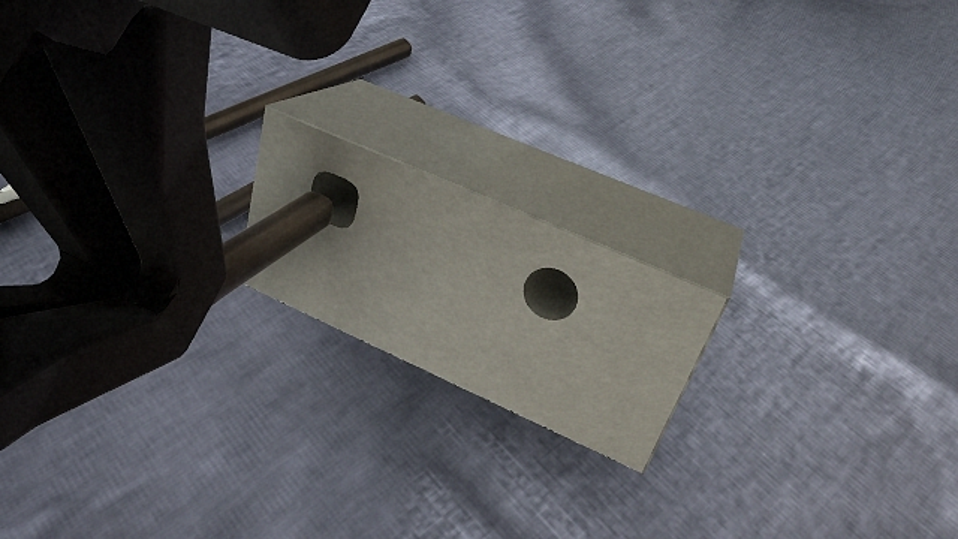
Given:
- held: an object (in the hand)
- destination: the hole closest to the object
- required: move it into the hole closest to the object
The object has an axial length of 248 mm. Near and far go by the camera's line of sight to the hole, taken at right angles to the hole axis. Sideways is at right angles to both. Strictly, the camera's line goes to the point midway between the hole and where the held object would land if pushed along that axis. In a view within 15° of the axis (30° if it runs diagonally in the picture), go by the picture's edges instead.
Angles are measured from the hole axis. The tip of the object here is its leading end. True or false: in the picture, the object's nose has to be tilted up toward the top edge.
False
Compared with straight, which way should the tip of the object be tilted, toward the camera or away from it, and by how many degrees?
Away from the camera, 3°
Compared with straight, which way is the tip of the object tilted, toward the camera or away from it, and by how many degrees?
Toward the camera, 3°
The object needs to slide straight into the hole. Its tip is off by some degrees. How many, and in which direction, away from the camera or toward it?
3 degrees, toward the camera.
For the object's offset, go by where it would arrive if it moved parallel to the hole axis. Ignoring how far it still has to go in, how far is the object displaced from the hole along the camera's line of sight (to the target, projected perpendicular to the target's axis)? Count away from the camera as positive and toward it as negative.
+2.6 mm
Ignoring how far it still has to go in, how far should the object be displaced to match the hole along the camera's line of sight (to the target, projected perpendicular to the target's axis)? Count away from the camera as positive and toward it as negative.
-2.6 mm
